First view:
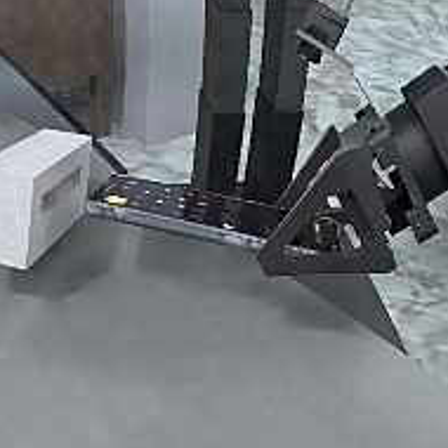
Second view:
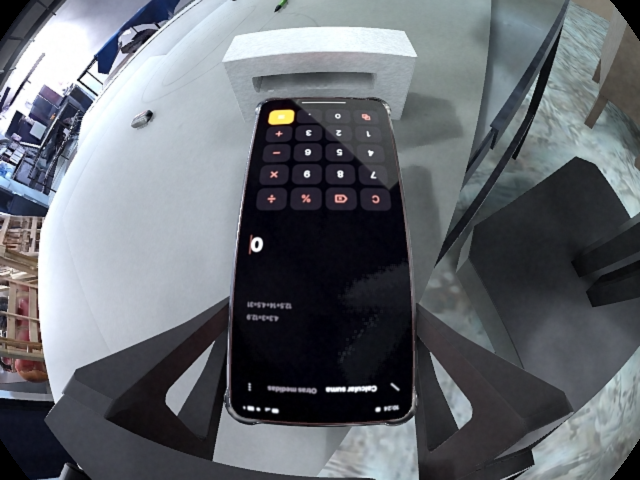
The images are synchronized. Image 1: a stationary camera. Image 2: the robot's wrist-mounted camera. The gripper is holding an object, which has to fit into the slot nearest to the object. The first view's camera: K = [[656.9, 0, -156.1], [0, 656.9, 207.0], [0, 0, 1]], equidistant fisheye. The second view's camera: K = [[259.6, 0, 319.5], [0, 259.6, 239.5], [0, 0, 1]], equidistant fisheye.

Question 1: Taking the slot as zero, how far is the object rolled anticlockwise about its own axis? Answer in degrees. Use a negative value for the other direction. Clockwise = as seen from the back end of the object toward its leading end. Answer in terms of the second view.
-1.4
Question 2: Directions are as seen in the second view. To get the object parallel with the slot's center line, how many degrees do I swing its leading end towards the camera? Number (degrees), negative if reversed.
-0.1
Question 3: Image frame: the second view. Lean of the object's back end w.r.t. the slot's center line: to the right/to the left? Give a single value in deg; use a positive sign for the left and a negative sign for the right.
0.2
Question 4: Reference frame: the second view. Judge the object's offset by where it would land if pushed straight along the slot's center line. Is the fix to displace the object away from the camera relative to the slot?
Yes
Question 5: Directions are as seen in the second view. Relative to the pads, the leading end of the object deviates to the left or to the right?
left
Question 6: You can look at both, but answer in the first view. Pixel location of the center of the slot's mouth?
x=62, y=189
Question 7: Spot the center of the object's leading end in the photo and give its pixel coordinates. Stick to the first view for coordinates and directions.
x=97, y=191
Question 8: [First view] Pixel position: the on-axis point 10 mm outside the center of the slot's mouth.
x=76, y=192
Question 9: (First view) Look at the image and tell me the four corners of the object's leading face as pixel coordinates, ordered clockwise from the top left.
x=83, y=197, x=111, y=173, x=109, y=186, x=81, y=212
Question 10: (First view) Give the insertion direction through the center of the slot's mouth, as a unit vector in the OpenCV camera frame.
[-0.80, -0.20, 0.57]
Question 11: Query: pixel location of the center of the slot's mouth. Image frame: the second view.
x=314, y=80
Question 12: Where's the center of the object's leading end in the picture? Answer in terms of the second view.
x=323, y=100
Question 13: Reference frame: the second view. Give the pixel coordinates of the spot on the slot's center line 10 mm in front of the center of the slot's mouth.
x=314, y=89
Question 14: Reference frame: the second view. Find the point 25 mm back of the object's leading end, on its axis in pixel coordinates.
x=323, y=129
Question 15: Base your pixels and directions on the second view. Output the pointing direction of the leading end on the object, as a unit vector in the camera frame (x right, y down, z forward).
[0.01, -0.95, 0.33]
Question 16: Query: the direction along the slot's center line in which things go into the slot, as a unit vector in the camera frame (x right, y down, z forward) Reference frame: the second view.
[0.00, -0.94, 0.33]
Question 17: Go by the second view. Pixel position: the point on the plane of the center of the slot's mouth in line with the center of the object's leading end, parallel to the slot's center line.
x=323, y=78
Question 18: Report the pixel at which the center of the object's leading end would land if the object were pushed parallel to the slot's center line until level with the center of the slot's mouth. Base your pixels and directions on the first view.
x=65, y=185
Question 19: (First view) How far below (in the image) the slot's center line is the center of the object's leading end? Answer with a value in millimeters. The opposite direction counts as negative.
-3.2
